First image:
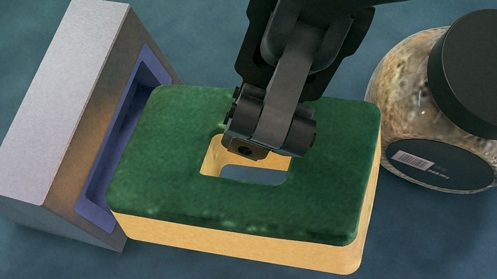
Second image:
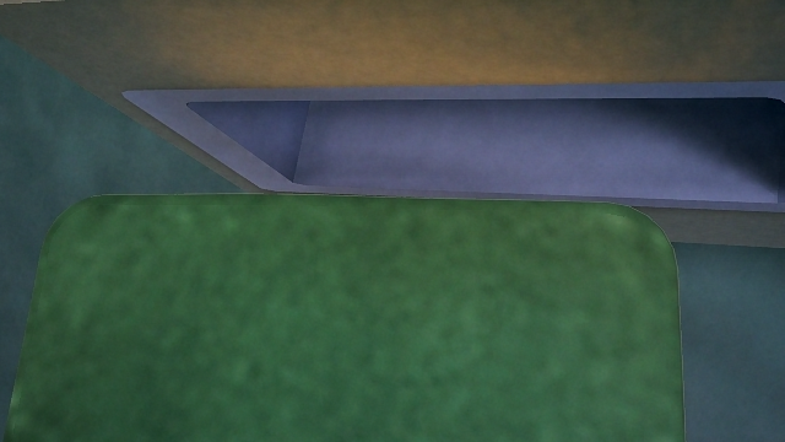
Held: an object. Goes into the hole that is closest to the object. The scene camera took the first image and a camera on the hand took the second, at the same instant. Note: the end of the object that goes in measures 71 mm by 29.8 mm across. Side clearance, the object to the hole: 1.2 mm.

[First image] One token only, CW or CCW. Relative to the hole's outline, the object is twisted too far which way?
CW
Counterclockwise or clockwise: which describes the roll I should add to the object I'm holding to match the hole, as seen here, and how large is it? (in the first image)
Counterclockwise, 14°.
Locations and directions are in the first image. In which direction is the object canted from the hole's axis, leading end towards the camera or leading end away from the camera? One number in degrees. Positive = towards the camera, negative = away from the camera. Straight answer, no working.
3
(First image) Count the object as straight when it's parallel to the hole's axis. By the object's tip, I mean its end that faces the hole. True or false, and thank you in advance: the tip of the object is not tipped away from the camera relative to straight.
True
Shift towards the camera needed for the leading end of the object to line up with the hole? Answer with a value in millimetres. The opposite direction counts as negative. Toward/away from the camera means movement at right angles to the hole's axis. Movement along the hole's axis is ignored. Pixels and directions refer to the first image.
-9.7
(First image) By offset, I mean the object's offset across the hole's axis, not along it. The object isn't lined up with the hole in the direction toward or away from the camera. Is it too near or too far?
Too near
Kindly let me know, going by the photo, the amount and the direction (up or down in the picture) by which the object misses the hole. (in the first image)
Down, 7.7 mm
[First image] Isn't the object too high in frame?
No
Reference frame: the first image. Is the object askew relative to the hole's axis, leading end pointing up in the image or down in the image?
down
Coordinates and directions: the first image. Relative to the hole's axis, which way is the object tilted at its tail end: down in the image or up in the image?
up
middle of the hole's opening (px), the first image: [128, 138]
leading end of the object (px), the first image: [137, 157]
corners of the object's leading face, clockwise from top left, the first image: [152, 85], [168, 123], [122, 231], [99, 198]
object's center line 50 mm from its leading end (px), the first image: [237, 169]
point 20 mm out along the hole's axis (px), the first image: [163, 146]
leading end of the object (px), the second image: [370, 228]
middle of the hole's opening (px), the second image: [481, 151]
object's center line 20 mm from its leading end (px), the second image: [356, 391]
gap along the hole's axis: 13.1 mm
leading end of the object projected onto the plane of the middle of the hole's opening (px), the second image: [389, 130]
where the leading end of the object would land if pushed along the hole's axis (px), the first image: [114, 151]
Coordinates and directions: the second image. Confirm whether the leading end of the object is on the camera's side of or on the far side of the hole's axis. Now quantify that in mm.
camera's side, 2.2 mm
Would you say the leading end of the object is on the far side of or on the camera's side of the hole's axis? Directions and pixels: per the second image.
camera's side
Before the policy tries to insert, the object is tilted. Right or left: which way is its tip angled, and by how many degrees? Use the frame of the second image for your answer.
Left, 6 degrees
